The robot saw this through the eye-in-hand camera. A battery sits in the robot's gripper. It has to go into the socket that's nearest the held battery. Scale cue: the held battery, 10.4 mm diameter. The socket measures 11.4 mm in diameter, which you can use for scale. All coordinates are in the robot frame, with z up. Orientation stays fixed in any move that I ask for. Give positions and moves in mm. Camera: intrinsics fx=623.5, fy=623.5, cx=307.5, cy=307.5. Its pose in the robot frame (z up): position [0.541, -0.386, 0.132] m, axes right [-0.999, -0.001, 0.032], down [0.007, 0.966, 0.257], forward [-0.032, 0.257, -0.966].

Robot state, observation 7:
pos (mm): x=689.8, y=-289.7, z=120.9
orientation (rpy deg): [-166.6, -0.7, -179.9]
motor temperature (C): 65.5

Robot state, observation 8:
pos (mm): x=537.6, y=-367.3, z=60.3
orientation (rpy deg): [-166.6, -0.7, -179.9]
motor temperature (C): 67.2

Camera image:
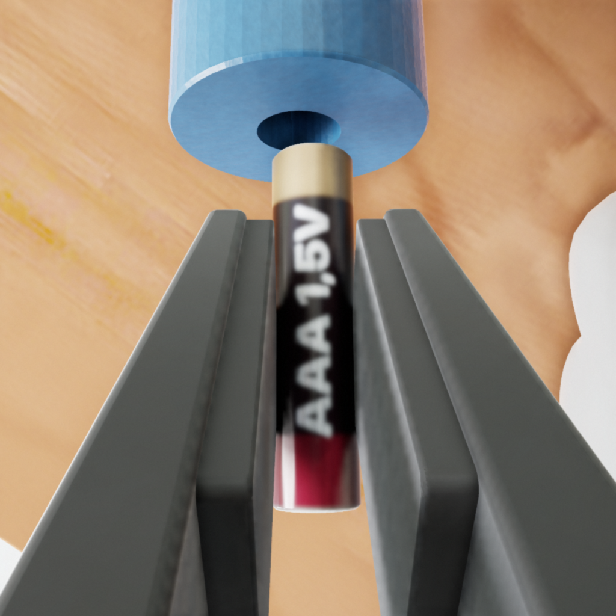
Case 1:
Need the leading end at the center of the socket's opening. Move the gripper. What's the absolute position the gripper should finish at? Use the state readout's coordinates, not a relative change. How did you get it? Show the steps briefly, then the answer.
Now at x=537.6, y=-367.3, z=60.3
Move by x=1.6, y=-2.2, z=-4.1
x: 537.6 + 1.6 = 539.2
y: -367.3 - 2.2 = -369.5
z: 60.3 - 4.1 = 56.2
So: x=539.2, y=-369.5, z=56.2
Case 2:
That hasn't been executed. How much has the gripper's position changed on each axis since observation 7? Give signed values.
x=-152.2, y=-77.6, z=-60.6
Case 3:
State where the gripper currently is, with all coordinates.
x=537.6, y=-367.3, z=60.3
